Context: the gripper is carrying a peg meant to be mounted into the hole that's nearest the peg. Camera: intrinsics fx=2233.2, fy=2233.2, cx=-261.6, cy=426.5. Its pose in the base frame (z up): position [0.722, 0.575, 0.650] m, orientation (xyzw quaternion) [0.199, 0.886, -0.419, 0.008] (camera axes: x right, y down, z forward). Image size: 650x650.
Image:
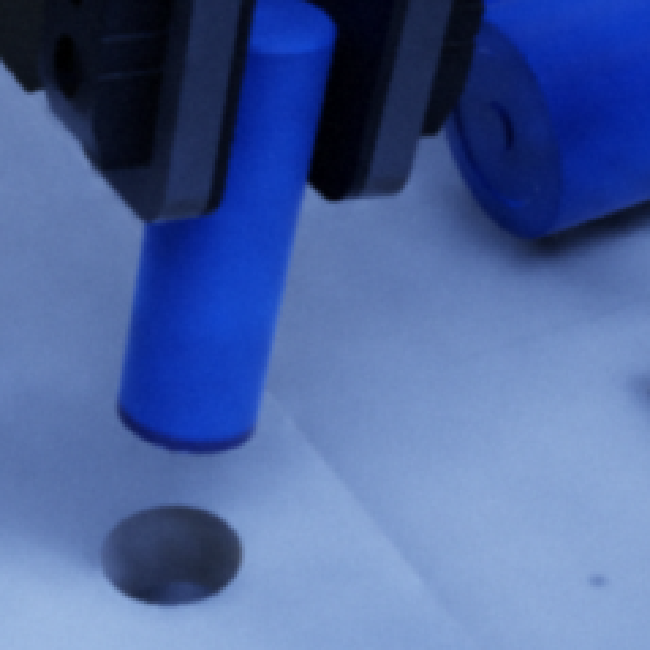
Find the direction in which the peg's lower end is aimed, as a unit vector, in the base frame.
[0.25, 0.05, -0.97]
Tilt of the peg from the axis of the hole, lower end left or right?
left
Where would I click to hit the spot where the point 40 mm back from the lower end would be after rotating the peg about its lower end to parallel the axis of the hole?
(165, 130)
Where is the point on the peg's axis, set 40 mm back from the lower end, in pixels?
(242, 100)
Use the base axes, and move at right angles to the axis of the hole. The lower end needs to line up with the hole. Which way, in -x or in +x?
+x
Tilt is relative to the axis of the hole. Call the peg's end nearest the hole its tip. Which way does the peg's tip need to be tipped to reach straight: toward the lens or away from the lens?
Away from the lens, by 9°.
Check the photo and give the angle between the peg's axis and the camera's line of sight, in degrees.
58°
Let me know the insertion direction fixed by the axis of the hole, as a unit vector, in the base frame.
[0.00, 0.00, -1.00]
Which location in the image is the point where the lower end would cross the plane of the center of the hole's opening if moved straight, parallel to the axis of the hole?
(194, 548)
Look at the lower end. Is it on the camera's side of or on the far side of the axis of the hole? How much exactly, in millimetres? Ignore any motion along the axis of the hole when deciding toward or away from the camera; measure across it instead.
far side, 0.6 mm
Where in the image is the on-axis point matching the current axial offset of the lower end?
(160, 423)
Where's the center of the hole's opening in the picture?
(170, 553)
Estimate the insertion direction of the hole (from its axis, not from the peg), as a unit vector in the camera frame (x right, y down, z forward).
[0.18, 0.74, 0.65]
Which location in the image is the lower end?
(185, 417)
